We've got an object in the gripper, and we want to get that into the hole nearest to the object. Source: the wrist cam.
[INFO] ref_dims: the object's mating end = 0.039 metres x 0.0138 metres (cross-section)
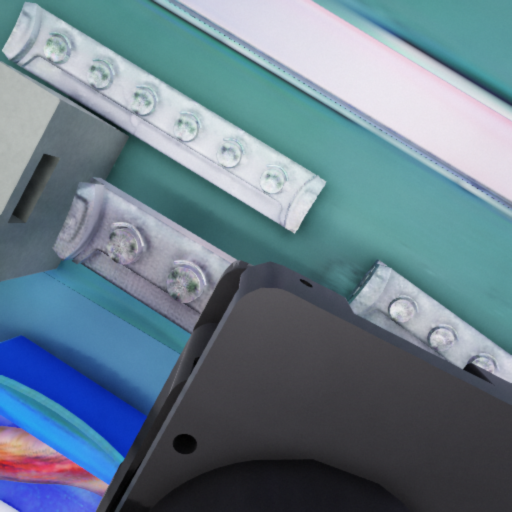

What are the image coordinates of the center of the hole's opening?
[34, 189]

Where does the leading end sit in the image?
[75, 214]

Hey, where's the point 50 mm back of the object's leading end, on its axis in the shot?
[164, 270]

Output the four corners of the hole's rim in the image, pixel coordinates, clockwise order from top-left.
[43, 153], [60, 157], [26, 222], [7, 223]

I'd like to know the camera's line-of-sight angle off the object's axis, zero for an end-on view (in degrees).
58.7°

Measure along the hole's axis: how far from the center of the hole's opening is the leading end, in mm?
33.3 mm

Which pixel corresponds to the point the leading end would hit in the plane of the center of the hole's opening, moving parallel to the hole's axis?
[14, 177]

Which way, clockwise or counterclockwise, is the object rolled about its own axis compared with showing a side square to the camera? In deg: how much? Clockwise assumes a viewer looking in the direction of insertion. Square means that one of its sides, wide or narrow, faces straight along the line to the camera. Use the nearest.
counterclockwise, 22.2°

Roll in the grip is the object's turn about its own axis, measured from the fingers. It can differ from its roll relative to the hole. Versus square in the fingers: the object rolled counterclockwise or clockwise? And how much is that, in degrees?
clockwise, 0.9°

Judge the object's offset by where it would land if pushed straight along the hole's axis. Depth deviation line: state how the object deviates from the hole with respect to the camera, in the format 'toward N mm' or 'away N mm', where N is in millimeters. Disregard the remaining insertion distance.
toward 19.4 mm

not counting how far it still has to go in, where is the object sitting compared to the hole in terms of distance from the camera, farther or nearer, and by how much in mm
nearer, 19.4 mm

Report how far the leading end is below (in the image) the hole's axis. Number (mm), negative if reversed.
-0.1

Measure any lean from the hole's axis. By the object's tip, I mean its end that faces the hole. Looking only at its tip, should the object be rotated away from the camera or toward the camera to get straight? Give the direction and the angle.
Toward the camera, 7.4°

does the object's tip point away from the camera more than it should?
yes

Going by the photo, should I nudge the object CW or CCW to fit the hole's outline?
Nudge it 6.8° CW.

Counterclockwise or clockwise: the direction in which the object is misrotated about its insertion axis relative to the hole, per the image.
counterclockwise
